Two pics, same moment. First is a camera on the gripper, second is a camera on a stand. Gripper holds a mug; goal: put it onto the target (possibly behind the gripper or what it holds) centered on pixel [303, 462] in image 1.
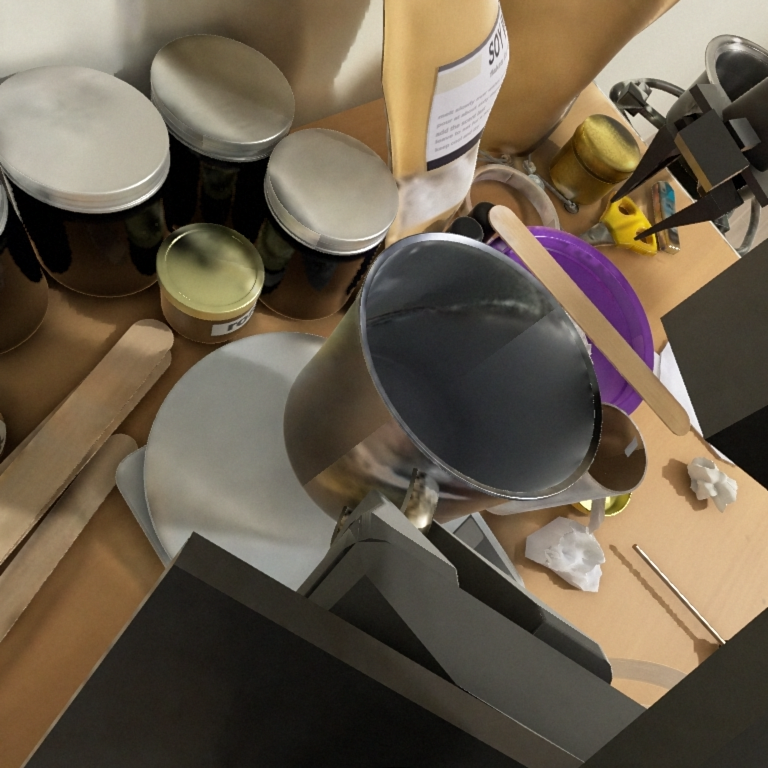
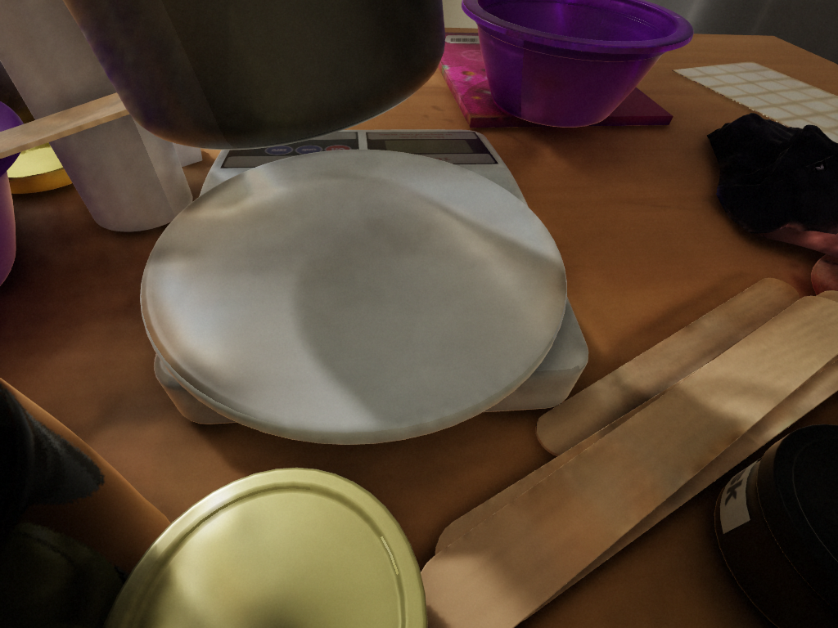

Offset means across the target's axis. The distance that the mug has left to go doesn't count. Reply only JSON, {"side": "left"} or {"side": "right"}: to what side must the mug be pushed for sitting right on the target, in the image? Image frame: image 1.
{"side": "left"}

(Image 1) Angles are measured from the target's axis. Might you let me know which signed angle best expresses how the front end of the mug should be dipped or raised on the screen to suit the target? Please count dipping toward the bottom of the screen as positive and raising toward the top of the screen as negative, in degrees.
-7°

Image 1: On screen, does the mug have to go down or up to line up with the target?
Down

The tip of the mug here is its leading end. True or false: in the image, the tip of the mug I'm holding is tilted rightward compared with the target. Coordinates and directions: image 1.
False

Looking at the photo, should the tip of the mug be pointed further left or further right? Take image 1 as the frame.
It should be pointed further right.
